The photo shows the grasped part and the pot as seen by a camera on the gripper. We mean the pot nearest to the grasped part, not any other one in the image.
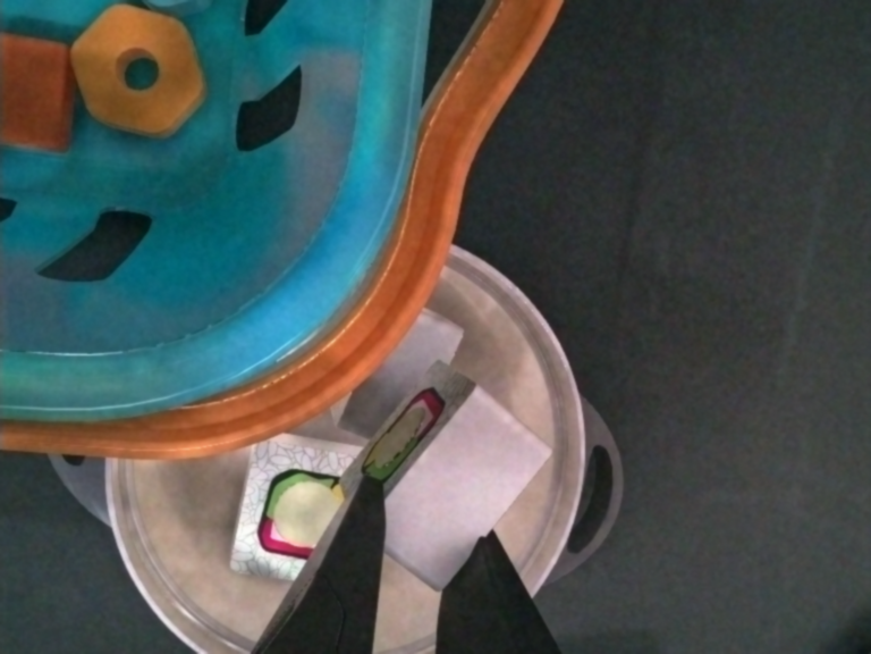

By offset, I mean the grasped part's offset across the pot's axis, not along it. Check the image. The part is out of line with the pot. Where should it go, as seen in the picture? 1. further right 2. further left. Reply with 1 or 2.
2
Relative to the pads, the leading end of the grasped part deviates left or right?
Right
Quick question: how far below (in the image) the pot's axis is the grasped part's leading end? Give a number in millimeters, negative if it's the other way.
-5.4
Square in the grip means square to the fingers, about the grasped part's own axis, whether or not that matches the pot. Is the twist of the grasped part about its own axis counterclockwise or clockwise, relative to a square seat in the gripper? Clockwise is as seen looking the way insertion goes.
Clockwise
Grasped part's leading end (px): [421, 445]
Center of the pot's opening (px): [360, 466]
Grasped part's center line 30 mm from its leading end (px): [450, 480]
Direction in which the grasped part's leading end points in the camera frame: [-0.21, -0.10, 0.97]
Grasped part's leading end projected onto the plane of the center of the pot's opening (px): [418, 441]
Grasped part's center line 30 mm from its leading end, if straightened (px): [451, 481]
